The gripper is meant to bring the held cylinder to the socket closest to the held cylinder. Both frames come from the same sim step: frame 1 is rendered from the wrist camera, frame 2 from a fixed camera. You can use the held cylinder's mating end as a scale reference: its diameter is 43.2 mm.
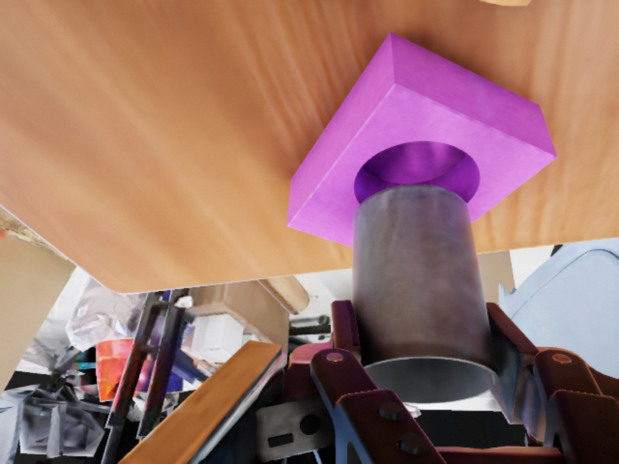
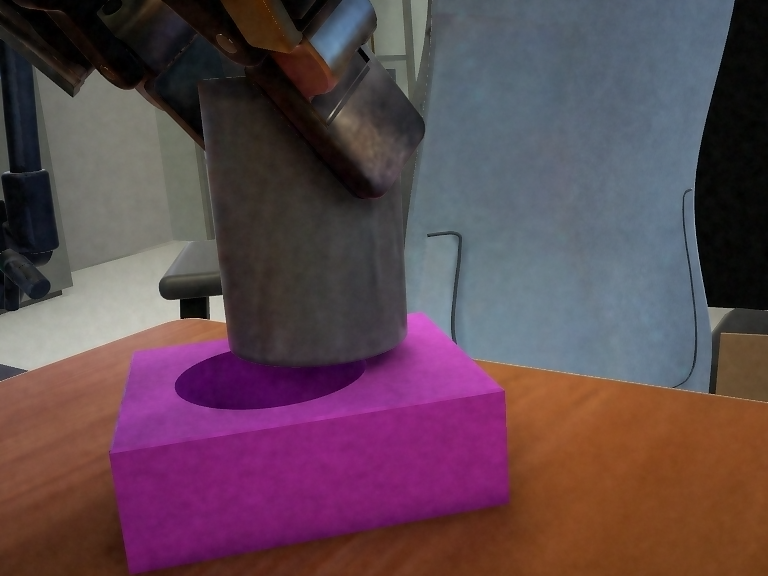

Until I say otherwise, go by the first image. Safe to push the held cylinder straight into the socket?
Not yet. Shift the held cylinder 3.1 mm right and 13.5 mm toward the camera. Then slide it straight in.
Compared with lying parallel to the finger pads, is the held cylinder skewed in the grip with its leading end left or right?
Right
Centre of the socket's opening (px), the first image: [415, 186]
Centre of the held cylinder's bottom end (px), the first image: [410, 220]
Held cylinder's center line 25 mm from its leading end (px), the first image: [414, 278]
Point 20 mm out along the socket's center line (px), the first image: [420, 231]
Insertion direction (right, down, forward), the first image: [0.05, -0.81, 0.59]
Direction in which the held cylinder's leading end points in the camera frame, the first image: [0.06, -0.82, 0.57]
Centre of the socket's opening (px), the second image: [271, 371]
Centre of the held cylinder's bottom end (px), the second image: [319, 337]
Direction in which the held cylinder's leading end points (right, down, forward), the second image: [0.06, 0.97, 0.24]
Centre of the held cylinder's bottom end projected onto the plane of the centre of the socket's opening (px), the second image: [320, 356]
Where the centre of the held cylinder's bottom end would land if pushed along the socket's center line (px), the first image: [409, 210]
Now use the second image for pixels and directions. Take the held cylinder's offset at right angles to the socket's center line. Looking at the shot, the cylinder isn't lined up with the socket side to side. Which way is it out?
Right
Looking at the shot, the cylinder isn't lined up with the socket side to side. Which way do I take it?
Left
